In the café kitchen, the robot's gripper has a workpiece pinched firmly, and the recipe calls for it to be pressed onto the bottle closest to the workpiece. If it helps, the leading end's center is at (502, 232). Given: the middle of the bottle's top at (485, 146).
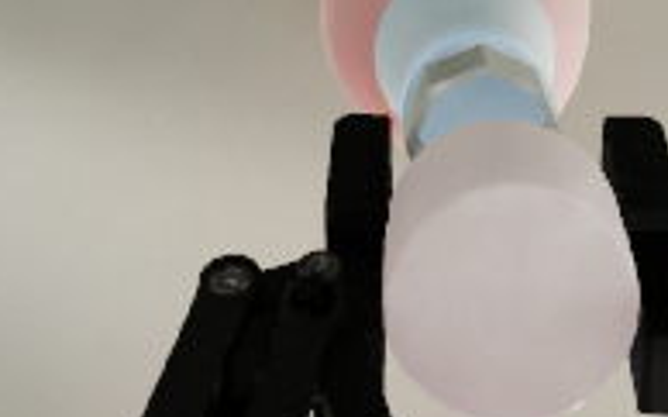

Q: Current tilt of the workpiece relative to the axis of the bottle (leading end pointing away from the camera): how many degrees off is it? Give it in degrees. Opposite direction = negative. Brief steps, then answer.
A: If it were straight, the workpiece would be seen about 22° from end-on
It's seen about 30° from end-on
Its rear end leans 30 - 22 = 8° further from the camera, so its leading end points nearer to the camera
=> -8

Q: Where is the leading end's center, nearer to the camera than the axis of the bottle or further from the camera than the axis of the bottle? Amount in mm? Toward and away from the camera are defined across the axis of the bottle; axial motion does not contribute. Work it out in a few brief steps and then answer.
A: Leading end at (502, 232), bottle at (485, 146)
Gap along the axis ≈ 32.3 mm
Pushed straight on, it lands at (484, 149)
Its miss has a component of 2.7 px further from the camera
Scale that way ≈ 6.66 px/mm
Offset = 2.7 / 6.66 = 0.4 mm
=> Further, 0.4 mm

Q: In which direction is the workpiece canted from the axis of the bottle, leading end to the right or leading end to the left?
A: Right

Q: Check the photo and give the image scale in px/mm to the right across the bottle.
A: 6.5

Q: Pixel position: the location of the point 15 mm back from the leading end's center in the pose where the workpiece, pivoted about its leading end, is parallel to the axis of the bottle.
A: (513, 283)

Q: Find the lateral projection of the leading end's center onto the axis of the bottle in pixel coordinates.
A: (503, 228)

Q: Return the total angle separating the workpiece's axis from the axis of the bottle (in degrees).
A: 9°
